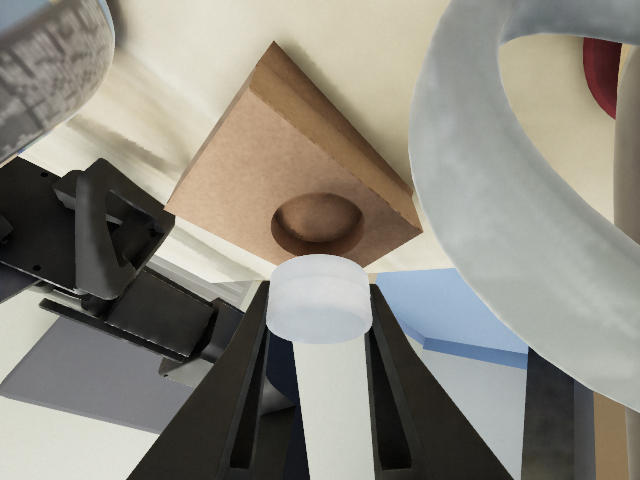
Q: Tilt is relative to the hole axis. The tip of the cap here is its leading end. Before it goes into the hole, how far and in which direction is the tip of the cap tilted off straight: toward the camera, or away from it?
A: 4.1° toward the camera
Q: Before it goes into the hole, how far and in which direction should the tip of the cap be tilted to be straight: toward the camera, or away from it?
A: 4.1° away from the camera
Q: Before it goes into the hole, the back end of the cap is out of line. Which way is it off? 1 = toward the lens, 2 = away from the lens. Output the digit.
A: 2
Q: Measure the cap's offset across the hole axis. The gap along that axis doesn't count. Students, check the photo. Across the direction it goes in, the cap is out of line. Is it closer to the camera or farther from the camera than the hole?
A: Farther
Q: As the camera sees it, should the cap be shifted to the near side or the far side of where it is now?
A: the near side
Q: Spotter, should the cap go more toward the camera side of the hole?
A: Yes
